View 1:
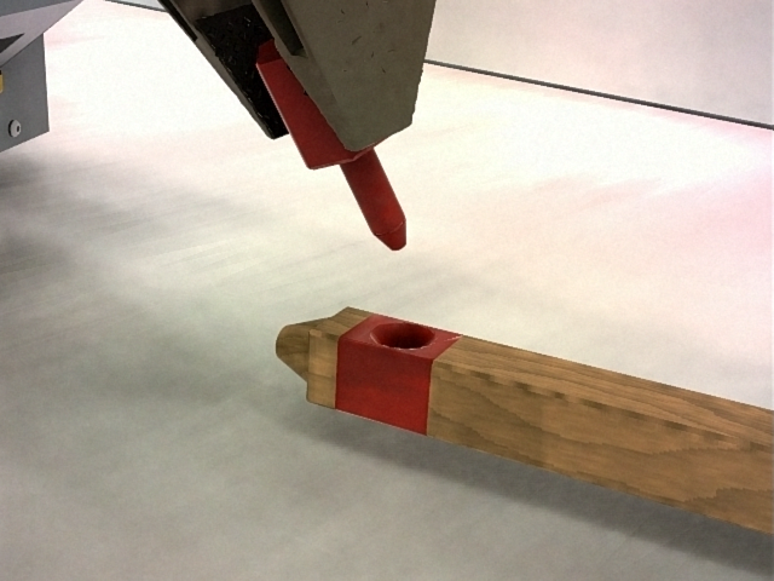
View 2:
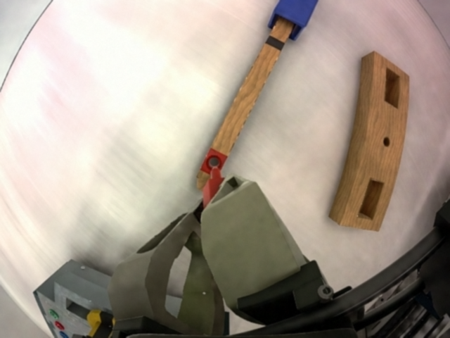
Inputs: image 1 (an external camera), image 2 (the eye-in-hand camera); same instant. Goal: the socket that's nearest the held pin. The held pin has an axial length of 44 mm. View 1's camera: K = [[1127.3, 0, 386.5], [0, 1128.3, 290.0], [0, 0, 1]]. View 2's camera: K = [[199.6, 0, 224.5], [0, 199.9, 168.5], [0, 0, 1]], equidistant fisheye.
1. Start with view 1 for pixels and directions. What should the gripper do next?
Swing the held pin's back end 26 deg to the right and 8 deg away from the viewer, pivoting on its leading end. Move the held pin 1.7 mm to the right and 2.0 mm away from the viewer. Then guide it straight in.
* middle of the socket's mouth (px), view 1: [402, 335]
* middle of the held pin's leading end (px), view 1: [399, 247]
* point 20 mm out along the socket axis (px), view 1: [409, 238]
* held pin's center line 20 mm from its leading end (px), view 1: [355, 155]
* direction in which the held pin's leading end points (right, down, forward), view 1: [0.40, 0.82, 0.42]
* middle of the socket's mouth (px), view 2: [213, 163]
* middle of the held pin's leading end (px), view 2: [215, 168]
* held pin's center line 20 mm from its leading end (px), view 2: [217, 185]
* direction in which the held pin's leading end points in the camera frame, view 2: [-0.11, -0.56, 0.82]
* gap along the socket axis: 18.8 mm
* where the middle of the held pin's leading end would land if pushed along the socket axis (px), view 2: [216, 165]
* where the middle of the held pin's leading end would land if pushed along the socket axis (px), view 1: [393, 339]
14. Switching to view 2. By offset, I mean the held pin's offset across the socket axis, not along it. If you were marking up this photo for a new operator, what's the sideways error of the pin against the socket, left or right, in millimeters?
Right, 1.9 mm
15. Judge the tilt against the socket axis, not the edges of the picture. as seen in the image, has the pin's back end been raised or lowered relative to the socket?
it's been lowered.
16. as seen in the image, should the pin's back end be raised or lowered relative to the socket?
it should be raised.
